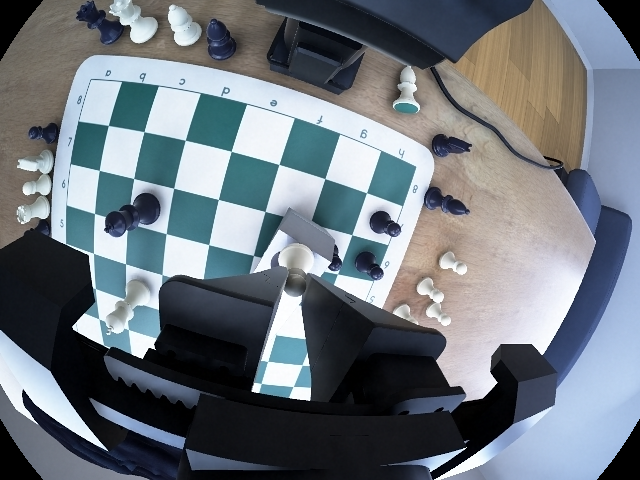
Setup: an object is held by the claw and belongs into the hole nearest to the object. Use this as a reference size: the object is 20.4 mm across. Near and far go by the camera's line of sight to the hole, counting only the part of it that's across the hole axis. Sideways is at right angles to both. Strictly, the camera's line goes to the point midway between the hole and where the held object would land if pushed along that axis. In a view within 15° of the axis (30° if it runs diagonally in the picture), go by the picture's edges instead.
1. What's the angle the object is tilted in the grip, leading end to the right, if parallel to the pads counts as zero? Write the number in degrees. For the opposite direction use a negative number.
0
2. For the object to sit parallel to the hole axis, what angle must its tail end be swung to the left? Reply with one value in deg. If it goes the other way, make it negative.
11
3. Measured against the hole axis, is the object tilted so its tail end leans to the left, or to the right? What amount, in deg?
right, 11 degrees
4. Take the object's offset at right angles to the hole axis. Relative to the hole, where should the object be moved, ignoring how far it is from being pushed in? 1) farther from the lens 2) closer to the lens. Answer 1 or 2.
1
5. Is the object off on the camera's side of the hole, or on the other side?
the camera's side
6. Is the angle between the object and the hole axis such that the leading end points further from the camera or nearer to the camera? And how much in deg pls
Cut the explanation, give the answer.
nearer, 1 degree
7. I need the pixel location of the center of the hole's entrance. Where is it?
[288, 266]
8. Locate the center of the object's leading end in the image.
[296, 257]
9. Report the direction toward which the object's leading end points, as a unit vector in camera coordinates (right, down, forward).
[-0.05, -0.46, 0.89]
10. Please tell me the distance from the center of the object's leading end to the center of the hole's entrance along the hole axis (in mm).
3.2 mm
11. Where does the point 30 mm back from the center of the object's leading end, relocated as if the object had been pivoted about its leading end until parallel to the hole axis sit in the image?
[284, 284]
